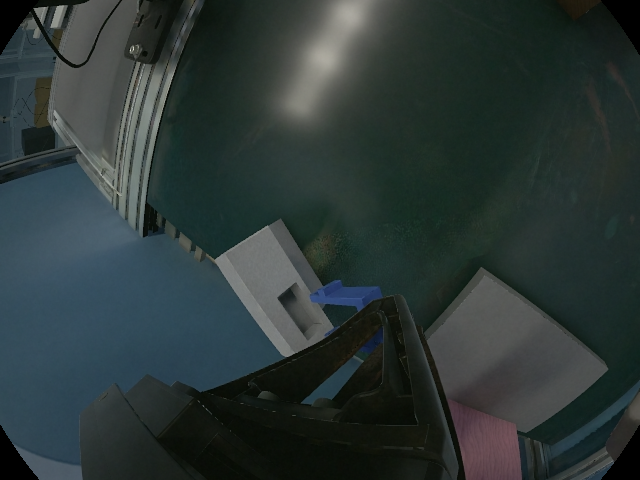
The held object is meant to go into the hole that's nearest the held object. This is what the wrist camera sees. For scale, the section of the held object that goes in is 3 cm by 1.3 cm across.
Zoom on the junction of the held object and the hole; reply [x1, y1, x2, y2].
[260, 240, 400, 380]
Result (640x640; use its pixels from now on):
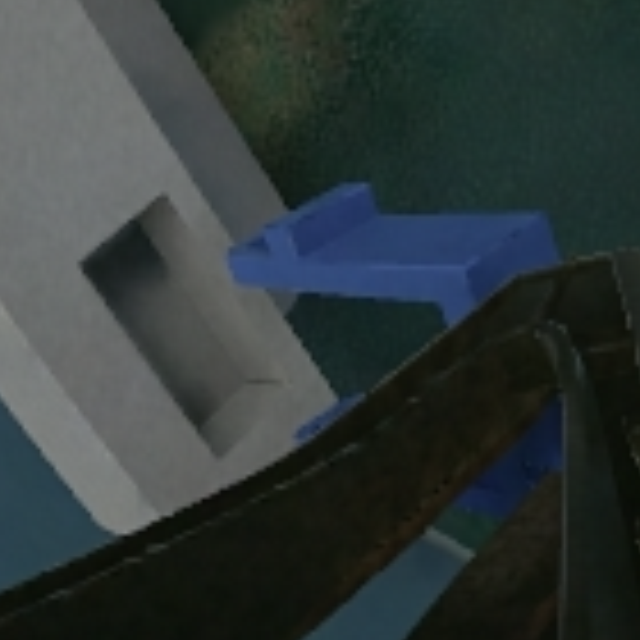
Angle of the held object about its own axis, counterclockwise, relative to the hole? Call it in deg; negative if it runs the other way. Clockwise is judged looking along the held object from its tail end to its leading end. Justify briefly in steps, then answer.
Across its leading end, its midline runs from (254,234) to (329,439)
Matched to the hole, that would run from (234,247) to (346,424)
So it's rolled about 13° clockwise
=> -13
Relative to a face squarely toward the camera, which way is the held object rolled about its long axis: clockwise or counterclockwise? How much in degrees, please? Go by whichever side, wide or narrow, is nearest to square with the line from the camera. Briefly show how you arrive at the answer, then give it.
Across its leading end, its midline runs from (254,234) to (329,439)
Square to the camera, that would run from (310,226) to (274,454)
So it's rolled about 34° counterclockwise
=> counterclockwise, 34 deg
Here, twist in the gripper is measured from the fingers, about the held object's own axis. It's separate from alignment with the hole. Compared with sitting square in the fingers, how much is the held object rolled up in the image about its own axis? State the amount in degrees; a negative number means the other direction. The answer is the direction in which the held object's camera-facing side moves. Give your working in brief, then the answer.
Across its leading end, its midline runs from (254,234) to (329,439)
Square in the fingers, that would run from (234,247) to (346,424)
So it's rolled about 13° up in the image
=> 13
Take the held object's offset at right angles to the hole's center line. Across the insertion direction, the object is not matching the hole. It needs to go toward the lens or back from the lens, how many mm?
Toward the lens, 10.9 mm.
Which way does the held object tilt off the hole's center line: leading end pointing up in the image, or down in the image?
up
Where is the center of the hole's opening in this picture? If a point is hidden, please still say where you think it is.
(191,328)
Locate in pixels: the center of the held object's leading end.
(292,340)
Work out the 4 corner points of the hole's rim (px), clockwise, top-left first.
(76,263), (164,191), (294,384), (218,461)
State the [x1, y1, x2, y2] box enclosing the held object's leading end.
[218, 216, 360, 460]
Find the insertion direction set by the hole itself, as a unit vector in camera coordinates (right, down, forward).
[-0.57, 0.22, 0.79]
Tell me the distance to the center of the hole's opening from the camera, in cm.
15.1 cm
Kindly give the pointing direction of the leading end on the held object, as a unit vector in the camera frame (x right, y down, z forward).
[-0.57, 0.15, 0.81]
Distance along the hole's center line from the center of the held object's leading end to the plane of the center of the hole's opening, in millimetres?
7.1 mm
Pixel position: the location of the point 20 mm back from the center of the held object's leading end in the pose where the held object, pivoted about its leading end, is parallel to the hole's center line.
(395,342)
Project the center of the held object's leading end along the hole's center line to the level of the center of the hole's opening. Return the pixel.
(261,339)
